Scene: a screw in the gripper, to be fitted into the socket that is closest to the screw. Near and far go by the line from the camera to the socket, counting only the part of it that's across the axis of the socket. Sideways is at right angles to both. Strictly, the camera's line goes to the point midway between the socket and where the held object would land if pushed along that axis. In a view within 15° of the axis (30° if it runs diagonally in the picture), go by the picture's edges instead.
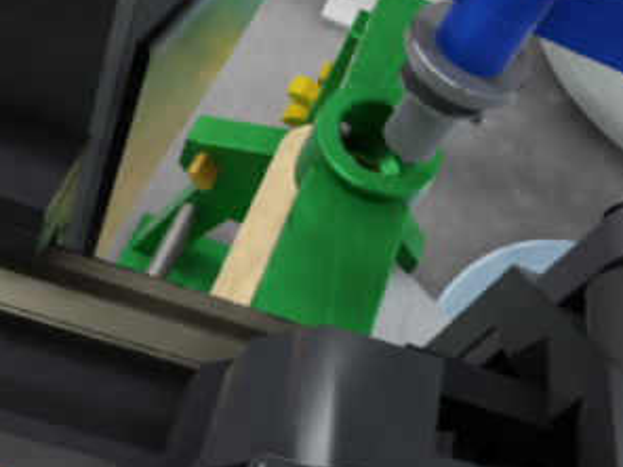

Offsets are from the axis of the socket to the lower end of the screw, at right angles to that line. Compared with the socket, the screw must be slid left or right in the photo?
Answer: Left

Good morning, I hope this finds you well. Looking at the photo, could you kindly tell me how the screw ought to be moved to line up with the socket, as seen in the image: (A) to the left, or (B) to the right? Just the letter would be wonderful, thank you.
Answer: A

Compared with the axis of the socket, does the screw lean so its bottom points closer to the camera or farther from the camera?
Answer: closer

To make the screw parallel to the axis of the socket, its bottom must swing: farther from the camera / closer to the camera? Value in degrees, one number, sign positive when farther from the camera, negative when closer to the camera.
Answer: 4

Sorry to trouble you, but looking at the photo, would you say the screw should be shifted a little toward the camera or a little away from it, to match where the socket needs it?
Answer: away

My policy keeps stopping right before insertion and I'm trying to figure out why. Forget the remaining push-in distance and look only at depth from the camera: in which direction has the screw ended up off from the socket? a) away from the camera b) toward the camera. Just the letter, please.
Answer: b
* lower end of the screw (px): (407,143)
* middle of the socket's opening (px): (382,134)
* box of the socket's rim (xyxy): [339, 98, 423, 173]
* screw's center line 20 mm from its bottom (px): (448,82)
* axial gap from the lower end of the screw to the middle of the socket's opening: 10.8 mm
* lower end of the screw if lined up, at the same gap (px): (399,107)
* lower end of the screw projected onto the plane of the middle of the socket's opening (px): (389,170)
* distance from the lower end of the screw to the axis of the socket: 9.2 mm
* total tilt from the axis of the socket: 4°
